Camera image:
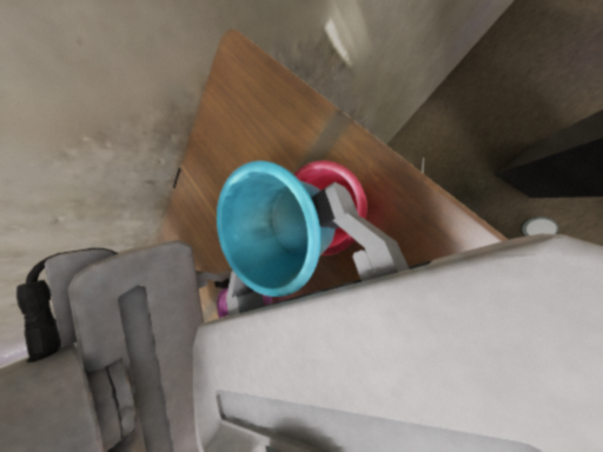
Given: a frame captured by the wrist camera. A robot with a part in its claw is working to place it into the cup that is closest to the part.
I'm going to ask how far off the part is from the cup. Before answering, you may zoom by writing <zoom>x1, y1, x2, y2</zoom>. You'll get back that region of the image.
<zoom>170, 130, 360, 320</zoom>
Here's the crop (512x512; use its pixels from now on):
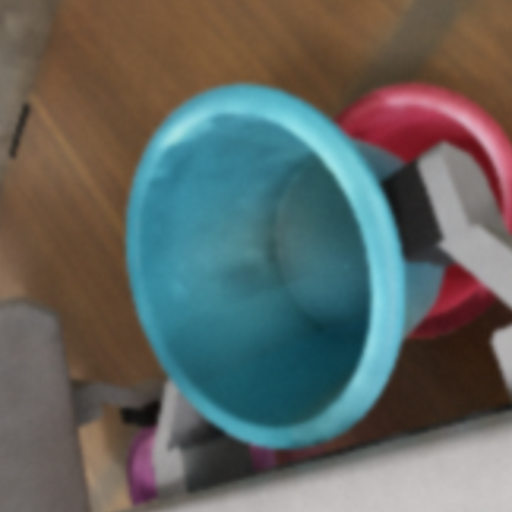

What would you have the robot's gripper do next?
Swing the part's back end 2° up in the image, pivoting on its leading end. Move the part 7.0 mm up in the image and 11.2 mm closer to the camera. Then push it straight in.
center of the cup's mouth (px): [395, 214]
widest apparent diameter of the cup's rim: 217 px
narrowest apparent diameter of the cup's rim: 191 px
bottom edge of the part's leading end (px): [369, 343]
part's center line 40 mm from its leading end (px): [254, 271]
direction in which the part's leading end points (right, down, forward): [0.53, -0.16, 0.83]
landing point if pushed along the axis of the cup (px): [365, 243]
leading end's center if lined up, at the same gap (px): [384, 215]
